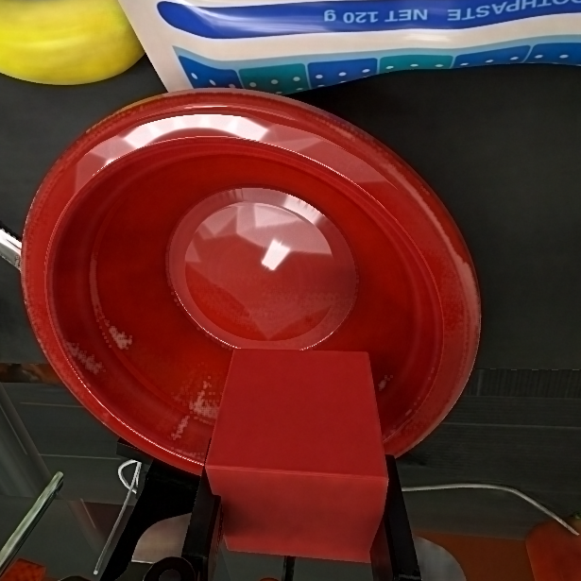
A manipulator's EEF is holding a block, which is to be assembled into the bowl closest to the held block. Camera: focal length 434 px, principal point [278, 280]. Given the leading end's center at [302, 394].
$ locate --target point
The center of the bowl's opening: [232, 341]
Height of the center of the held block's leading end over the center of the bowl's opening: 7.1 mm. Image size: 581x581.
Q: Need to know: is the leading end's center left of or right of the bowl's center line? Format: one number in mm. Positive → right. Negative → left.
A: +30.9

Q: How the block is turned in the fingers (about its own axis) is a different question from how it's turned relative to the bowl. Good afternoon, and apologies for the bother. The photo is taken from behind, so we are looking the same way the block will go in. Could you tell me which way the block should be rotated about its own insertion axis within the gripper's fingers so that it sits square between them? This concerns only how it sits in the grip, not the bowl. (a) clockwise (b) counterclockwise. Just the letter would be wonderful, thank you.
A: a

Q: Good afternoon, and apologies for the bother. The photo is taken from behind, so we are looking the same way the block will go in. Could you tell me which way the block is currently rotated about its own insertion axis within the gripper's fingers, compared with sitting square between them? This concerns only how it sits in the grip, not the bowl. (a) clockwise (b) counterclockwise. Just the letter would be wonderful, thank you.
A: b

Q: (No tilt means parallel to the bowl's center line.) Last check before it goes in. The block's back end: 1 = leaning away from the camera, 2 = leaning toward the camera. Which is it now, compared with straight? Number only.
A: 1

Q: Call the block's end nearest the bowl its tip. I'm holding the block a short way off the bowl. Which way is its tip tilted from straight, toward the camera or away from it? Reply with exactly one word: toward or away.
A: toward

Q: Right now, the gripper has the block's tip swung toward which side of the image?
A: Left

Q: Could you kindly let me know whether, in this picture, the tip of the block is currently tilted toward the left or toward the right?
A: The tip is tilted toward the left.

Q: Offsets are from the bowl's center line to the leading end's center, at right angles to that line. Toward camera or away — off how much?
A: 9.3 mm away from the camera.

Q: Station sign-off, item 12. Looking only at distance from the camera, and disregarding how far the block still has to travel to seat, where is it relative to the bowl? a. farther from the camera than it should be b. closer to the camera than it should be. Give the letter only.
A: a
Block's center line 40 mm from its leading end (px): [299, 497]
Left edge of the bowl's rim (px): [48, 287]
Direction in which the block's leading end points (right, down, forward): [0.07, -0.55, 0.83]
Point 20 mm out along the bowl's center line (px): [217, 376]
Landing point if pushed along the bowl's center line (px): [304, 382]
